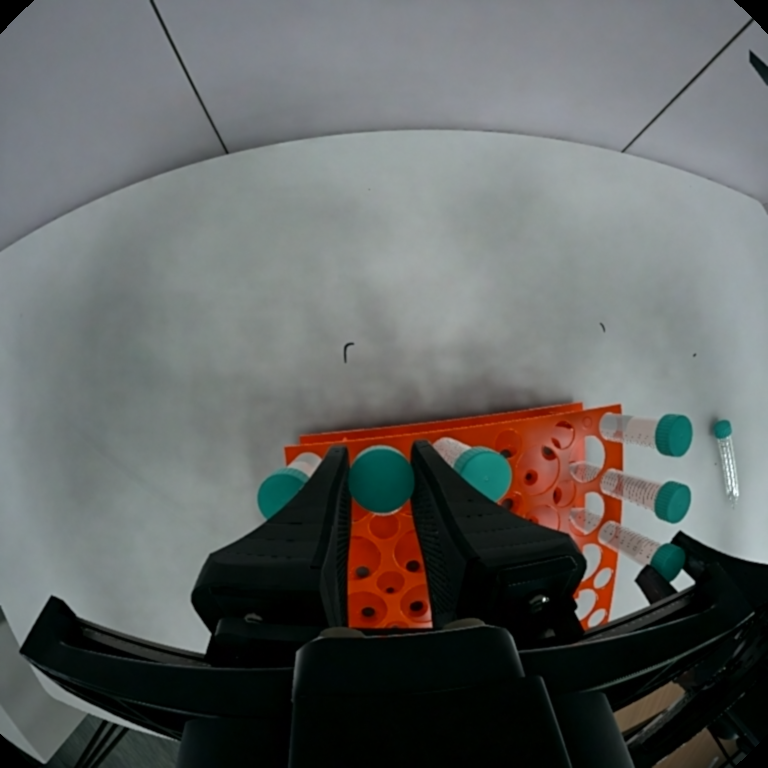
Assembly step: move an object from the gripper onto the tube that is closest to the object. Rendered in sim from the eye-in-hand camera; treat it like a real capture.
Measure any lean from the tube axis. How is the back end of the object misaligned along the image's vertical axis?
Tilted up
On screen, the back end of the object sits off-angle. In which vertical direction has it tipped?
Up
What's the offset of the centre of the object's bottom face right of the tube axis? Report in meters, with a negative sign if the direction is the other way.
-0.0013
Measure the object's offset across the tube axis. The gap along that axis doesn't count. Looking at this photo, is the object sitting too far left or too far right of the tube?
It's sitting too far left.
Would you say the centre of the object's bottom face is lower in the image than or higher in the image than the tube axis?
Higher
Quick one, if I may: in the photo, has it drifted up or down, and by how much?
Up, 7.4 mm
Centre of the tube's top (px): [383, 493]
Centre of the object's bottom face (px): [380, 476]
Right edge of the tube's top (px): [407, 493]
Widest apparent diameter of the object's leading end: 63 px
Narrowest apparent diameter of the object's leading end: 61 px
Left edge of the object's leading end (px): [348, 476]
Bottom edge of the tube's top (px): [383, 515]
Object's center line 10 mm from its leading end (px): [381, 481]
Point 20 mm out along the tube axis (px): [387, 511]
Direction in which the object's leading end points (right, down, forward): [-0.04, 0.10, 0.99]
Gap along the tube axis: 0.0046 m
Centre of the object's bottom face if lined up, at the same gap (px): [384, 497]
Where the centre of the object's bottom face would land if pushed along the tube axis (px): [380, 473]
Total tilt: 4.0°
